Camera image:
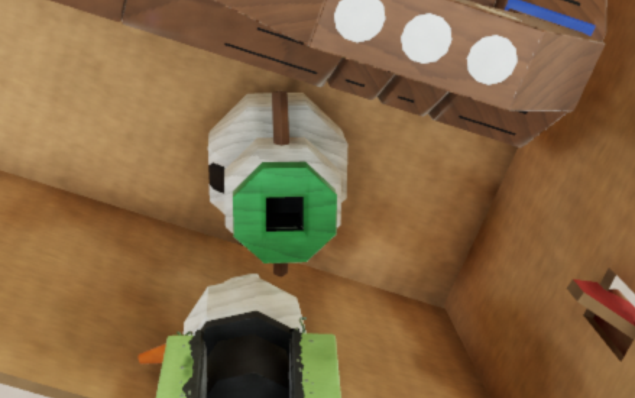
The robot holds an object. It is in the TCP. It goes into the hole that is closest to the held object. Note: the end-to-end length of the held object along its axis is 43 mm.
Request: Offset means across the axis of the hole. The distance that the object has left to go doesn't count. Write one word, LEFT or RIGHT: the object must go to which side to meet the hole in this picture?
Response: RIGHT

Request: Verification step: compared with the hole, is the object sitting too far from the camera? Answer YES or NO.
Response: YES

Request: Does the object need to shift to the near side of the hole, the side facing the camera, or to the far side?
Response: near

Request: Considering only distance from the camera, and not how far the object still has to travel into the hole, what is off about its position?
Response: It is too far from the camera

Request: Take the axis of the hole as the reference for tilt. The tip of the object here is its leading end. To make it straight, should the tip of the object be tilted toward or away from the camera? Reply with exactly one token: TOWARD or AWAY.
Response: AWAY

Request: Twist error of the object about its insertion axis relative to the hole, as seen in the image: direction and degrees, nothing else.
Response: counterclockwise 13°

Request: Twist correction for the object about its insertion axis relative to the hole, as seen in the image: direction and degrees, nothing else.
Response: clockwise 13°

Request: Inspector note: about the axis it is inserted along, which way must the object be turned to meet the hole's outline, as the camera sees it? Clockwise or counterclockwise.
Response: clockwise
